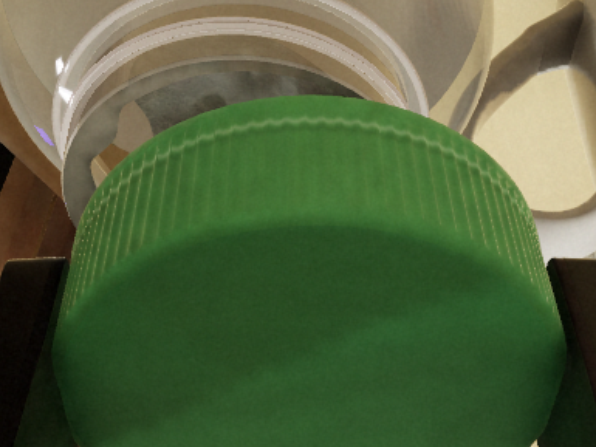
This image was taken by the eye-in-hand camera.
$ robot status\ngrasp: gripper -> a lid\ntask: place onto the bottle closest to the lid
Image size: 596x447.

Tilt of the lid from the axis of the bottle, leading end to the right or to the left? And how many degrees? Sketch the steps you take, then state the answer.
Leading end at (308, 284)
10 mm back along its center line: (309, 344)
If it were straight, that would be at (310, 348)
The difference has a component of 0.9 px to the left
At about 8.27 px/mm, that's 0.9 / 8.27 = 0.1 mm
Its tail end leans asin(0.1 / 10) = 1° that way, so its leading end points to the right
So: right, 1°
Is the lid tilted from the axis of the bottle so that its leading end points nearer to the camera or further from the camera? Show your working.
If it were straight, the lid would be seen about 51° from end-on
It's seen about 46° from end-on
Its tail end leans 51 - 46 = 5° nearer to the camera, so its leading end points further from the camera
So: further
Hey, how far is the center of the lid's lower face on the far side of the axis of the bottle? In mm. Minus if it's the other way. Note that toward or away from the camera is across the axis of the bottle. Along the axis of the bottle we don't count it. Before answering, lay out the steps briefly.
Leading end at (308, 284), bottle at (242, 202)
Gap along the axis ≈ 15.1 mm
Pushed straight on, it lands at (304, 200)
Its miss has a component of 1.8 px nearer to the camera
Scale that way ≈ 5.08 px/mm
Offset = 1.8 / 5.08 = 0.4 mm
So: -0.4
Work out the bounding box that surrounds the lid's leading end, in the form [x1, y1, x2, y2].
[74, 93, 539, 420]
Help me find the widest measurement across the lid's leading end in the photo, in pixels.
466 px
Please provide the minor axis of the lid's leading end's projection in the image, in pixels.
325 px
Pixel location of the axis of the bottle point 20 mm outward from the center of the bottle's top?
(240, 317)
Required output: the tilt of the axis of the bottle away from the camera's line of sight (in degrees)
46°
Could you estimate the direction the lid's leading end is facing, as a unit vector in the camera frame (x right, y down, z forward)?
[-0.04, -0.72, 0.69]
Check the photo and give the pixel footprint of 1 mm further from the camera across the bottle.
5.1
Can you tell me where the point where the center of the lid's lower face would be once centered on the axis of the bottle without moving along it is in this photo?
(240, 287)
